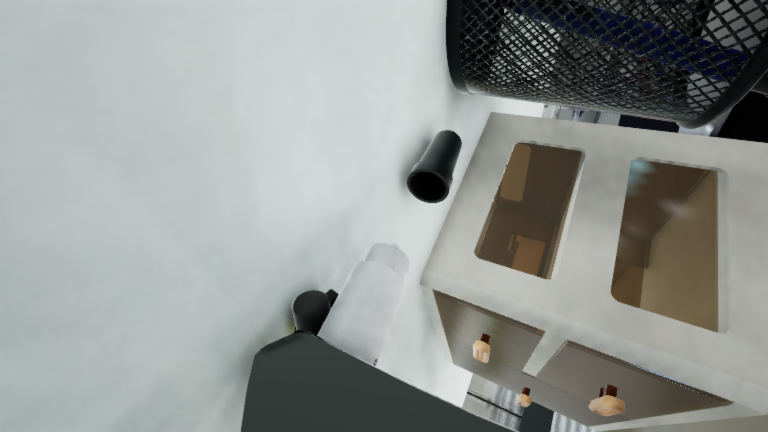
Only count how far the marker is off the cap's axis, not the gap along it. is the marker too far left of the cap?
yes
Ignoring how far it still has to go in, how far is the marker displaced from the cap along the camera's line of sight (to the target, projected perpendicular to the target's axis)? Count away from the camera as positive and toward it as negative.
-4.4 mm
